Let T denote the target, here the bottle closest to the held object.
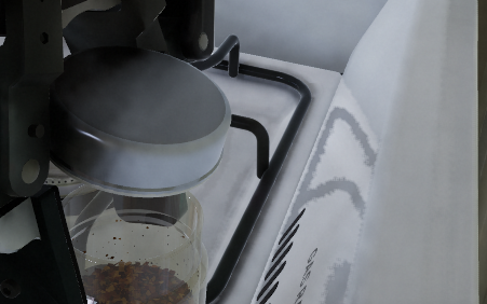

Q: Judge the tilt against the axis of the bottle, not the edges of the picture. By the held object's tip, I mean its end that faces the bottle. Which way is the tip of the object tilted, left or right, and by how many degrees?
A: Left, 10.1 degrees
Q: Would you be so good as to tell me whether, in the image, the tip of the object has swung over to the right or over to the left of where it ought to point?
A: It has swung 10.1° over to the left.
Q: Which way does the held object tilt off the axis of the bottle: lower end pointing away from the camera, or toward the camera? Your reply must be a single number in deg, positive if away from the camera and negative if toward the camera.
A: 5.1
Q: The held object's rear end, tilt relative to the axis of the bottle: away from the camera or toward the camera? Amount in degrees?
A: Toward, 5.1°
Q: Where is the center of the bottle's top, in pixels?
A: [130, 215]
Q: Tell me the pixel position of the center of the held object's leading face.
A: [132, 136]
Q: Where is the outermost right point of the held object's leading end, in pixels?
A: [221, 149]
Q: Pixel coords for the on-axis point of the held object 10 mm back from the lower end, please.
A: [140, 104]
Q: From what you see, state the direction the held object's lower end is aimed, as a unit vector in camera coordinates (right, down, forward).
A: [-0.33, 0.82, 0.47]
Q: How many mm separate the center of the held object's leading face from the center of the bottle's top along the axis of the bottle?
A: 24.8 mm
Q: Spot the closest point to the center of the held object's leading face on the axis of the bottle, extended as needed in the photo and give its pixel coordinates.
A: [131, 136]
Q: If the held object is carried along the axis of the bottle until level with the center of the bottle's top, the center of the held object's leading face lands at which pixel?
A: [130, 215]
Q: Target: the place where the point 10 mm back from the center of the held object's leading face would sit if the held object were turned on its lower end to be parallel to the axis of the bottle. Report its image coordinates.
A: [133, 102]
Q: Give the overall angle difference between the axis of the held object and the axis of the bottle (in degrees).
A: 11.3°
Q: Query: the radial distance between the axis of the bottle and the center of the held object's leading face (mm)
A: 0.1 mm
